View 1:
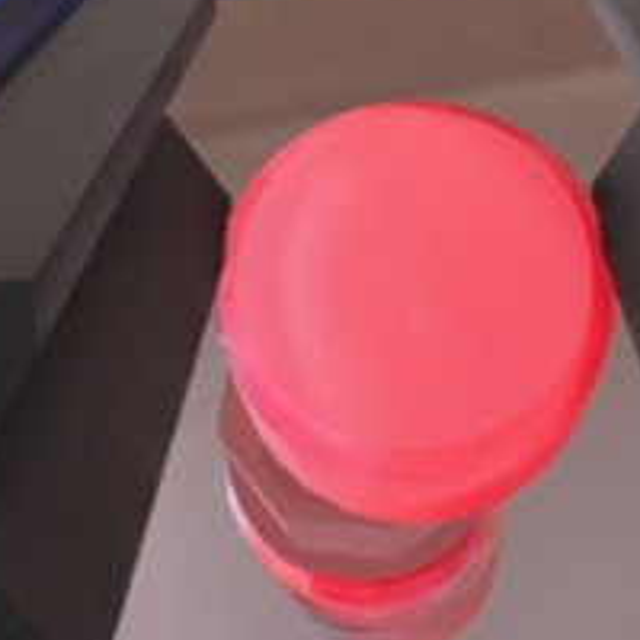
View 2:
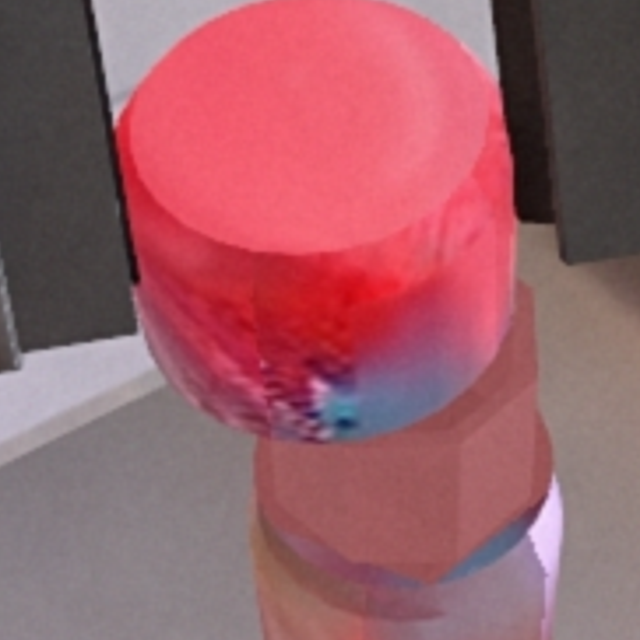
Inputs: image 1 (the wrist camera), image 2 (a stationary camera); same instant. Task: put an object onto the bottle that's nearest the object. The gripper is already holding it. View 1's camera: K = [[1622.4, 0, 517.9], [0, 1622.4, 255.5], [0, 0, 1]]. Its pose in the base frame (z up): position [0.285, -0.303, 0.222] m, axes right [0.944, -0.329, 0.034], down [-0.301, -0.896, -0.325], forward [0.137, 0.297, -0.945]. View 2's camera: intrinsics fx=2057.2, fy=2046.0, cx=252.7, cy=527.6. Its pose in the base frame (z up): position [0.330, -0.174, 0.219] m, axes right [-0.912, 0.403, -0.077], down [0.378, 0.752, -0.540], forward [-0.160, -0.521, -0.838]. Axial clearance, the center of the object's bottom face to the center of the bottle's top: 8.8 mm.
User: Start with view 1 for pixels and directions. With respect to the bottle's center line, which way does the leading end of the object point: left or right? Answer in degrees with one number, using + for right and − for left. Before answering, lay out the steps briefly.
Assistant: Leading end at (417, 346)
20 mm back along its center line: (415, 270)
If it were straight, that would be at (410, 267)
The difference has a component of 5.0 px right
At about 14.37 px/mm, that's 5.0 / 14.37 = 0.3 mm
Its rear end leans asin(0.3 / 20) = 1° that way, so its leading end points left
Final answer: -1
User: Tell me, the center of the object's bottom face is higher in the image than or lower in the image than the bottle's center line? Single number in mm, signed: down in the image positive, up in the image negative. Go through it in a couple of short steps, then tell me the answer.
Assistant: Leading end at (417, 346), bottle at (352, 396)
Gap along the axis ≈ 8.8 mm
Pushed straight on, it lands at (420, 373)
Its miss has a component of 22.7 px up in the image
Scale that way ≈ 11.27 px/mm
Offset = 22.7 / 11.27 = 2.0 mm
Final answer: -2.0
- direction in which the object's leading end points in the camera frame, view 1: [-0.05, 0.32, 0.95]
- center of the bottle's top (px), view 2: (399, 336)
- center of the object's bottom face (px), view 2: (326, 294)
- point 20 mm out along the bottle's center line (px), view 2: (394, 167)
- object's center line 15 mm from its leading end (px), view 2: (312, 160)
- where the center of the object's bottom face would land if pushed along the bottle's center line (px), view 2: (331, 363)
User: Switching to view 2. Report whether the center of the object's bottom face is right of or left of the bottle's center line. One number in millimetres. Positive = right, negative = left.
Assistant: -5.6
